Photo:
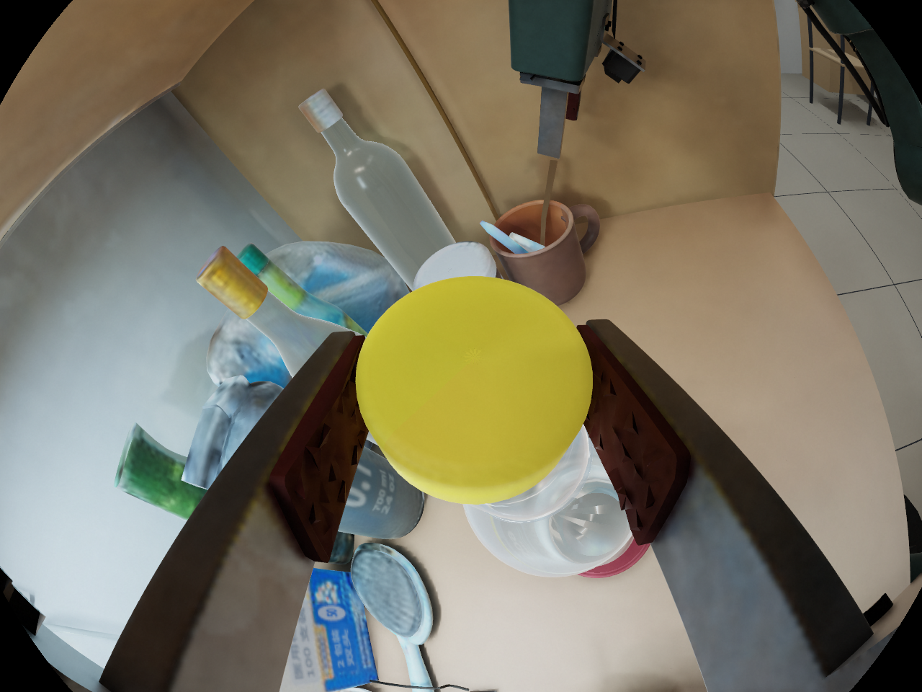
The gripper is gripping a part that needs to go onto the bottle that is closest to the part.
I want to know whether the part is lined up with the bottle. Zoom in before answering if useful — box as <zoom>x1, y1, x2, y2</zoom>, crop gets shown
<zoom>350, 230, 690, 570</zoom>
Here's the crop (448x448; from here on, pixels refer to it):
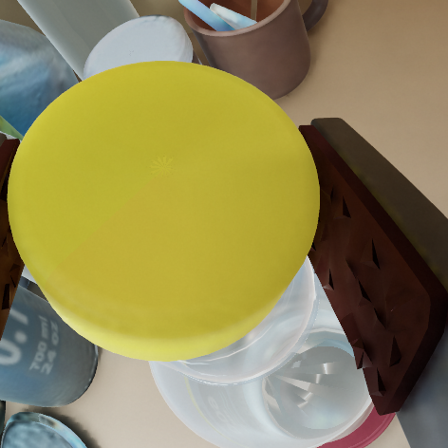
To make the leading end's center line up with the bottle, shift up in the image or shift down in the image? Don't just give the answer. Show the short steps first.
Leading end at (163, 228), bottle at (203, 270)
Gap along the axis ≈ 17.4 mm
Pushed straight on, it lands at (201, 267)
Its miss has a component of 3.4 px up in the image
Scale that way ≈ 5.1 px/mm
Offset = 3.4 / 5.1 = 0.7 mm
=> Down
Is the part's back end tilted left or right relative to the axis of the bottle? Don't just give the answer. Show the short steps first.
Leading end at (163, 228)
10 mm back along its center line: (163, 197)
If it were straight, that would be at (133, 198)
The difference has a component of 27.9 px right
At about 7.0 px/mm, that's 27.9 / 7.0 = 4.0 mm
Its back end leans asin(4.0 / 10) = 24° that way, so its leading end points left
=> Right
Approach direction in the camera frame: [0.42, 0.53, 0.73]
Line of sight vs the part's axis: 25°
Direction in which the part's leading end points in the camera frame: [0.03, 0.56, 0.83]
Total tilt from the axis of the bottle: 24°
